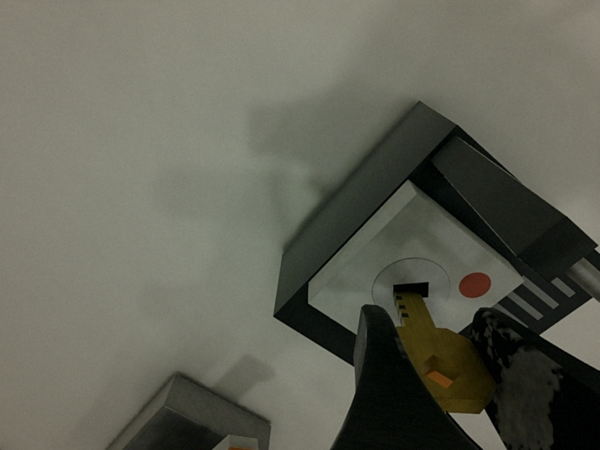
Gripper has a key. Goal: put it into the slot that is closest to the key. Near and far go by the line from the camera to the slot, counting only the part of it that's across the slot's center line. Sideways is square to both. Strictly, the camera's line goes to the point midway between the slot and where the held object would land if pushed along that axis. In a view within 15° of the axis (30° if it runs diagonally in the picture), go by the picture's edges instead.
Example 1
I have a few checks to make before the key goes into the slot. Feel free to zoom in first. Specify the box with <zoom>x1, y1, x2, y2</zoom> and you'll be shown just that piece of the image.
<zoom>340, 240, 460, 360</zoom>
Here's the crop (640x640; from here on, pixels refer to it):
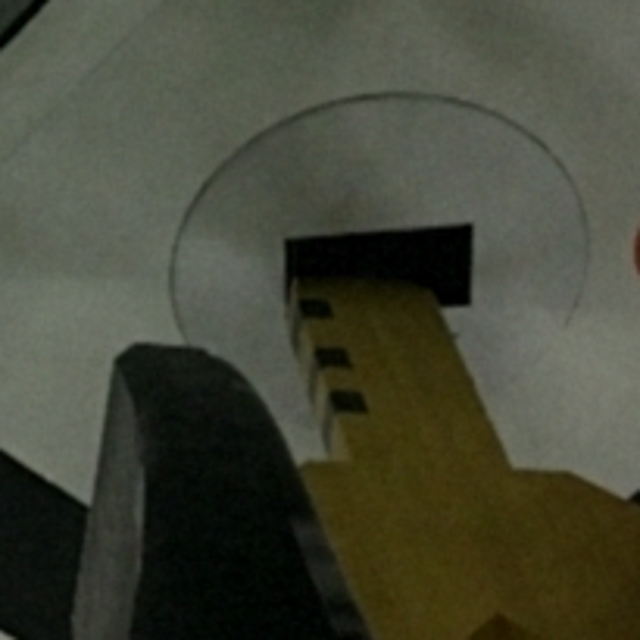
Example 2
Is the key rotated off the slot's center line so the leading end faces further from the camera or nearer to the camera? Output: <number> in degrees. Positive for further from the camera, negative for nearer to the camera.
5
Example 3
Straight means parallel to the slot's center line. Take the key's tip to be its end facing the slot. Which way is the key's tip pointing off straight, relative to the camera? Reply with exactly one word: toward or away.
away
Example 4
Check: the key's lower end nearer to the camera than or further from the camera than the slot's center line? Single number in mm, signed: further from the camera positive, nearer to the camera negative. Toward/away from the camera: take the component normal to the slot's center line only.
0.3
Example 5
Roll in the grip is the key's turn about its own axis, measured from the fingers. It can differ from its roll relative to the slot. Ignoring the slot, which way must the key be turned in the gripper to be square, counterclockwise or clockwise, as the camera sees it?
It must be turned clockwise in the gripper.
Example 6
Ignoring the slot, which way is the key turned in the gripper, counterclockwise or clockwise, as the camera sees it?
It's turned counterclockwise in the gripper.
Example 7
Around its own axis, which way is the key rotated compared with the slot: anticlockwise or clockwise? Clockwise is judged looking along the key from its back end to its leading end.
Clockwise
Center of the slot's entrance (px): (378, 272)
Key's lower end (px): (350, 287)
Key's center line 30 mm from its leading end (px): (456, 559)
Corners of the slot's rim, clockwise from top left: (293, 244), (464, 230), (462, 299), (294, 312)
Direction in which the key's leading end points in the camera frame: [0.05, -0.36, 0.93]
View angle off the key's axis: 33°
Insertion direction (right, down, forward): [0.04, -0.45, 0.89]
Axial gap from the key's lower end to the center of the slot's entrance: 0.4 mm
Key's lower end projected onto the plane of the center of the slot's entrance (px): (349, 284)
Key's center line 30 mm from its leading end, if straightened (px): (456, 596)
